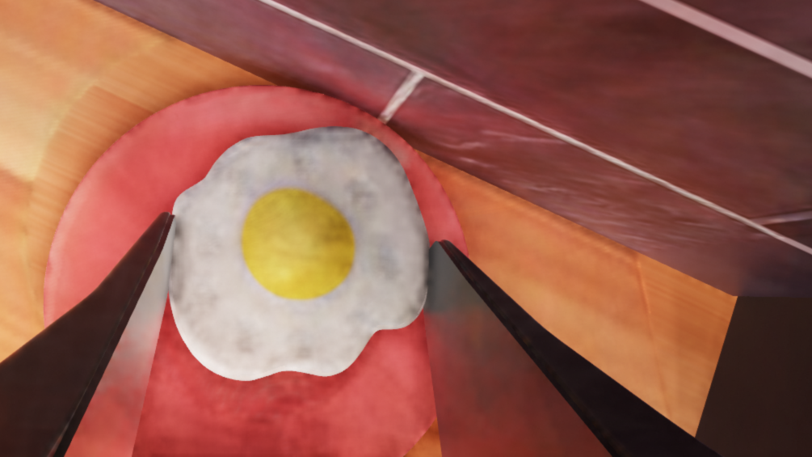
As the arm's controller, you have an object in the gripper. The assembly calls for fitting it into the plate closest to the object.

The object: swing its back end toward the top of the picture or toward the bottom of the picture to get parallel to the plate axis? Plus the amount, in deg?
down, 5 deg
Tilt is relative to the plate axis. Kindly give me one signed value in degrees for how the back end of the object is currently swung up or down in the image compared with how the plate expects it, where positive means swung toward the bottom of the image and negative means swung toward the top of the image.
-5°
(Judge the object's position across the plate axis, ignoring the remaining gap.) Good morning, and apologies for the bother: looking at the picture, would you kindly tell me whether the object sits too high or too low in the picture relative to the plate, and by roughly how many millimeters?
Too high, by 9.0 mm
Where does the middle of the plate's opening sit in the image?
x=267, y=290
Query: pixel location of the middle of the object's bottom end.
x=296, y=248
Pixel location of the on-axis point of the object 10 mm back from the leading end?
x=302, y=241
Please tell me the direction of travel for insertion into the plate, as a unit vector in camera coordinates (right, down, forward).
[-0.06, 0.19, 0.98]
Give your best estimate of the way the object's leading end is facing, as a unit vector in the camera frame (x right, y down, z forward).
[-0.11, 0.26, 0.96]
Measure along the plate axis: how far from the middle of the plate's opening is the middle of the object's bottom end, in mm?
Hard to tell when looking along the axis: probably 0 to 13 mm. A side view would help.
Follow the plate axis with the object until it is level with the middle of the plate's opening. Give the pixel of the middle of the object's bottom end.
x=294, y=250
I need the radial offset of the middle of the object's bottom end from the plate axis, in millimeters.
10.9 mm
